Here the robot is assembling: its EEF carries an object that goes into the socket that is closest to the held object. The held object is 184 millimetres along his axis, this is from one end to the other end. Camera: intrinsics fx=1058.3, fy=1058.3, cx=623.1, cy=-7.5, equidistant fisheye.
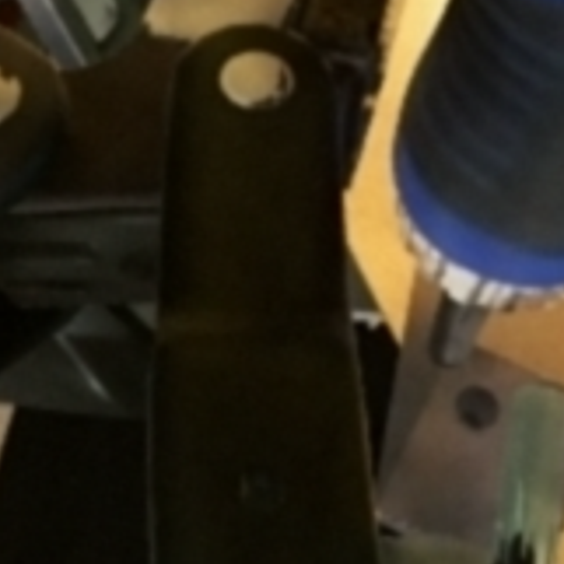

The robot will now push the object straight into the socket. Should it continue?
No. Tilt the object's tail end 3 degrees left and 7 degrees down in the image, pivoting on its leading end. Shift the object 8.0 mm right and 8.0 mm down in the image. Then slide it straight in.
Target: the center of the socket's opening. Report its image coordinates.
[477, 408]
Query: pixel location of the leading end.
[446, 349]
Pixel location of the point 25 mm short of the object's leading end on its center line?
[467, 303]
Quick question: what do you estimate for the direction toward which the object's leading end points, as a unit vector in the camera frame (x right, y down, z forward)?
[-0.28, 0.60, 0.75]
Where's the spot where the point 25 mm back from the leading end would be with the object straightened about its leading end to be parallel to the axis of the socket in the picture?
[459, 320]
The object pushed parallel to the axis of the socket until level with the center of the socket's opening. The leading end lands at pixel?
[439, 366]
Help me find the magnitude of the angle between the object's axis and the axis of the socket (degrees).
7
